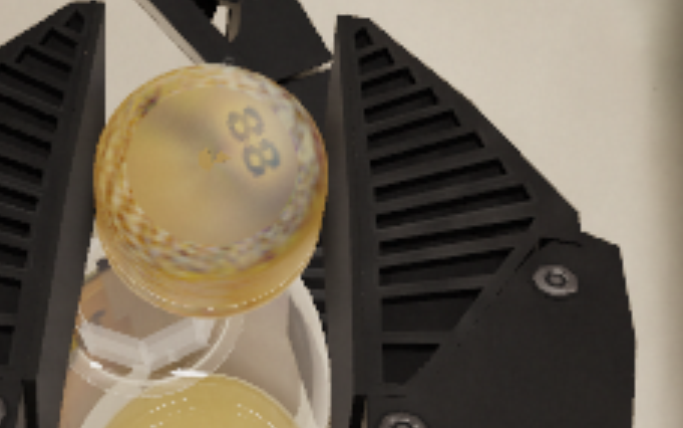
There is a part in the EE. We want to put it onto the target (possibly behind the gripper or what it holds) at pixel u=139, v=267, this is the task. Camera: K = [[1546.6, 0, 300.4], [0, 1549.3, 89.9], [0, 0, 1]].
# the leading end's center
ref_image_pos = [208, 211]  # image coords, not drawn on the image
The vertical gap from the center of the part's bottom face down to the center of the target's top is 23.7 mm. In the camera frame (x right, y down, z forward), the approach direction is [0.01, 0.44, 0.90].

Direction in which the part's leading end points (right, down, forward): [-0.08, 0.43, 0.90]
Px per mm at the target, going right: 6.7
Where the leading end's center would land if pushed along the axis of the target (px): [218, 269]
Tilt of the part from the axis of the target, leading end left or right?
Left
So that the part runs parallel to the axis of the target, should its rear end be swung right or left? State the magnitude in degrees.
5 deg left
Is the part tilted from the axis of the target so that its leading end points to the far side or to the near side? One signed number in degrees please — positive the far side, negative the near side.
1
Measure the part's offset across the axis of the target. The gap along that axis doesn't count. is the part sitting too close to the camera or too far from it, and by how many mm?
too close to the camera, 3.3 mm
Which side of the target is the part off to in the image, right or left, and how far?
Right, 11.5 mm
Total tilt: 5 deg
